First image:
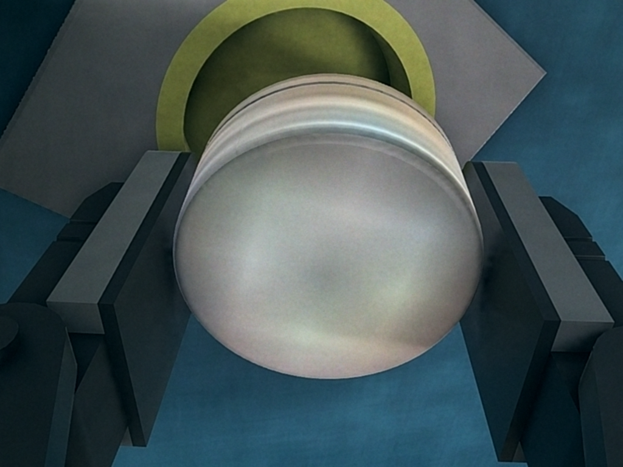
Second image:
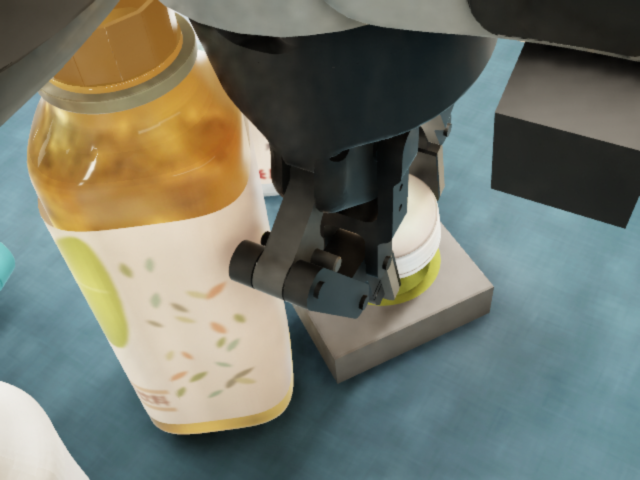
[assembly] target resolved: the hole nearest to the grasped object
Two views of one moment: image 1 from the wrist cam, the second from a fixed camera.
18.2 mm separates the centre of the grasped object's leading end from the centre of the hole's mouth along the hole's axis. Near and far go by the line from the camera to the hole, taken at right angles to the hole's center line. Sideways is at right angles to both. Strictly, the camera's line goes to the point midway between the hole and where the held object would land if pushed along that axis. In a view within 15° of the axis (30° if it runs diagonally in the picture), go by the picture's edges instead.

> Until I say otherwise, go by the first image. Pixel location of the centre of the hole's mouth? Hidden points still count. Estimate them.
(302, 130)
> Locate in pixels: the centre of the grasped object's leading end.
(327, 201)
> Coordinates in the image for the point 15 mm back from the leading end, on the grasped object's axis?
(327, 258)
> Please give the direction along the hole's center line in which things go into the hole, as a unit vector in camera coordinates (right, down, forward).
[-0.24, -0.53, 0.82]
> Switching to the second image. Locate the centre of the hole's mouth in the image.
(381, 258)
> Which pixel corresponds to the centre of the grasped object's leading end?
(390, 234)
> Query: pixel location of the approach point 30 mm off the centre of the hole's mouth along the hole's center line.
(380, 211)
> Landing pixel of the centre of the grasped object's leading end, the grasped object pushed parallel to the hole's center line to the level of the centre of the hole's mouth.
(391, 261)
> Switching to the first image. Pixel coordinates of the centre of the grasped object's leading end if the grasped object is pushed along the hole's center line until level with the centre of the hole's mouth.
(301, 153)
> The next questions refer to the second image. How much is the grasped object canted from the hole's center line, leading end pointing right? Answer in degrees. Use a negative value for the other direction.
5.3
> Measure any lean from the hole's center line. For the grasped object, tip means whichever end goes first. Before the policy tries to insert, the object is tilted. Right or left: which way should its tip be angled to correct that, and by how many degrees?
Left, 5.3 degrees
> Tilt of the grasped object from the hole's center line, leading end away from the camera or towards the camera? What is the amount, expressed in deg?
away, 14.8°
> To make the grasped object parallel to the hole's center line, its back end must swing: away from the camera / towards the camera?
away
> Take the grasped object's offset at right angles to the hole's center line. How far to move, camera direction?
2 mm away from the camera.
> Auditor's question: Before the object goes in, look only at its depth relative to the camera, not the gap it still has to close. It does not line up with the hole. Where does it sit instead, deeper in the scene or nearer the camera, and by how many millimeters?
Nearer the camera, 2 mm
